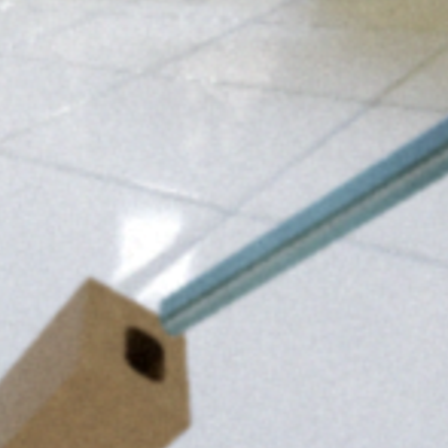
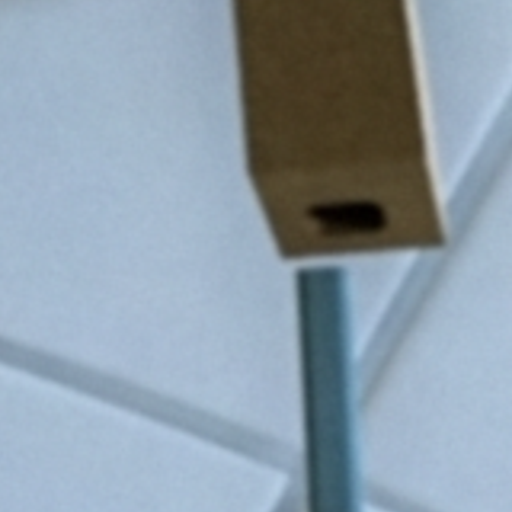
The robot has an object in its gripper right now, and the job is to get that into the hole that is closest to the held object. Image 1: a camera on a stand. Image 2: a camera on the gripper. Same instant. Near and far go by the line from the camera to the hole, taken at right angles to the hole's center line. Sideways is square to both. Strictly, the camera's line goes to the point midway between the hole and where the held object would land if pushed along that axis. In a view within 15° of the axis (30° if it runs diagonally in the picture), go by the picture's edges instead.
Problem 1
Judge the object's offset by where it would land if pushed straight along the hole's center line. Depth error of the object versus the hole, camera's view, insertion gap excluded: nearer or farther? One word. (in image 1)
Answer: nearer

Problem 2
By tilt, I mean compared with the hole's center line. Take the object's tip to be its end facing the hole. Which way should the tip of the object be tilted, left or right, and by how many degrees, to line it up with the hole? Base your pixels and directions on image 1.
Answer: Right, 12 degrees
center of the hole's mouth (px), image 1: [145, 353]
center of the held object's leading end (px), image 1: [168, 317]
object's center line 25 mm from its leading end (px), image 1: [397, 176]
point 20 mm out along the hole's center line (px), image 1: [268, 230]
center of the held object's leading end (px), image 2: [322, 272]
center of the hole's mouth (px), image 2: [344, 219]
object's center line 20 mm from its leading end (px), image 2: [335, 491]
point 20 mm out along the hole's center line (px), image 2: [361, 409]
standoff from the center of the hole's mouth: 7.0 mm
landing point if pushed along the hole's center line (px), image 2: [317, 207]
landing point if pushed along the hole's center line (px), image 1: [128, 358]

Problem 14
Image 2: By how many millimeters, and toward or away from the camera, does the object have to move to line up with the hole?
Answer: 1.8 mm away from the camera.

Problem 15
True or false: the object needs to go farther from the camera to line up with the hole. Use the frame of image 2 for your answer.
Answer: True
